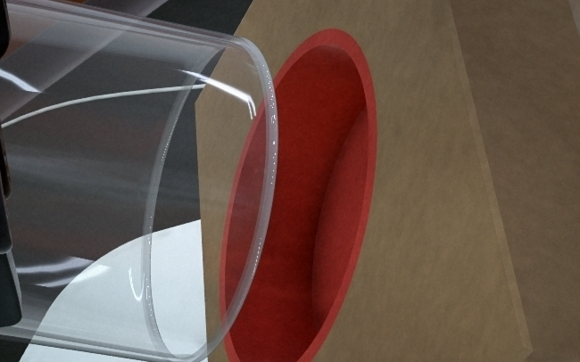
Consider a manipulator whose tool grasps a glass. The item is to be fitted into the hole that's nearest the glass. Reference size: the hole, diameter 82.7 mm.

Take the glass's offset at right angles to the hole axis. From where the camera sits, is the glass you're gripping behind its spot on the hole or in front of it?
Behind
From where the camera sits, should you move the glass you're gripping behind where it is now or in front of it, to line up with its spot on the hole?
In front
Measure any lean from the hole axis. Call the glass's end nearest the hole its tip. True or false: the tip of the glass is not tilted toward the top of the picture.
False
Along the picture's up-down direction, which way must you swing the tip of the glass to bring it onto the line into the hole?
Downward
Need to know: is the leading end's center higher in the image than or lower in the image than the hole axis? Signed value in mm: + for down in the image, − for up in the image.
2.2
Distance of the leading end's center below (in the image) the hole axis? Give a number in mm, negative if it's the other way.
2.2
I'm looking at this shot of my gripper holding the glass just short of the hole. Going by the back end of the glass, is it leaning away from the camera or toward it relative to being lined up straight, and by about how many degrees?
Toward the camera, 2°
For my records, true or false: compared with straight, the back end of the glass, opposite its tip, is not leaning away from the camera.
True
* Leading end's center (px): [208, 200]
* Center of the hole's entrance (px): [289, 208]
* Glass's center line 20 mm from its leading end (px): [130, 186]
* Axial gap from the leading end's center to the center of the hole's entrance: 18.1 mm
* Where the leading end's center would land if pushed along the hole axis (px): [275, 214]
